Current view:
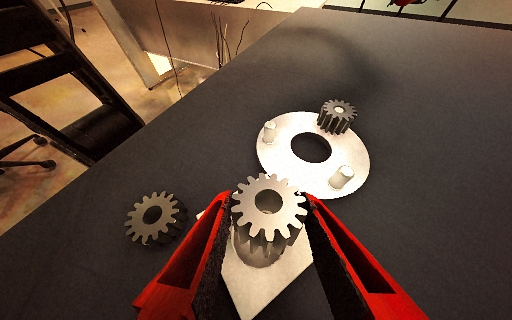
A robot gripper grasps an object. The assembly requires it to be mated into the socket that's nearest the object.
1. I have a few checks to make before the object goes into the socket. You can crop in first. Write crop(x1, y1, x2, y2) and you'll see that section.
crop(190, 170, 320, 300)
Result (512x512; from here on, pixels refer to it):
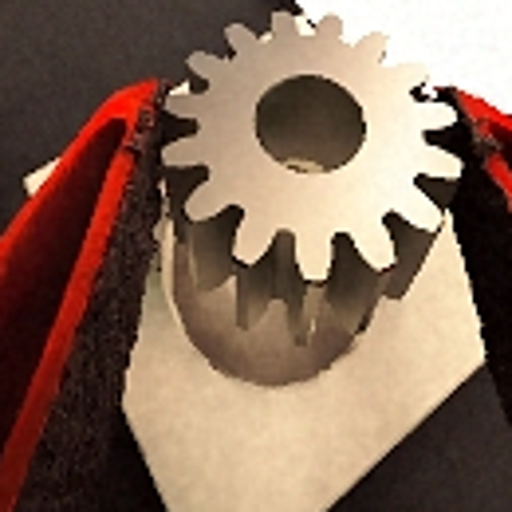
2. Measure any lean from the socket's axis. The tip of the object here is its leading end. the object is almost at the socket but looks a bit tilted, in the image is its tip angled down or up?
its tip is angled down.
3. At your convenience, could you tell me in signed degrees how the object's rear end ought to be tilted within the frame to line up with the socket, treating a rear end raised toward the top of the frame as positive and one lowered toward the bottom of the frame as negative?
-11.5°
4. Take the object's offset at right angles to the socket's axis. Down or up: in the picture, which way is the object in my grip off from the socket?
up
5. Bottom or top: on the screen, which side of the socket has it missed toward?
top
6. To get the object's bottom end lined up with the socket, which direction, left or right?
left
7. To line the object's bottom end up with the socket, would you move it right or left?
left
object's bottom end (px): (298, 202)
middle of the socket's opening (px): (272, 252)
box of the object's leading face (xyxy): [173, 96, 424, 344]
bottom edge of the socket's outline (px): (274, 388)
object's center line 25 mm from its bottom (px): (309, 122)
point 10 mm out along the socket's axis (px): (273, 243)
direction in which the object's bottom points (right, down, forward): [-0.02, 0.73, 0.69]
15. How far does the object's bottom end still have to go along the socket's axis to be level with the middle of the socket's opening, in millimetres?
Hard to tell when looking along the axis: roughly 16 to 31 mm. A look from the side would settle it.
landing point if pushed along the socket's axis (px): (291, 234)
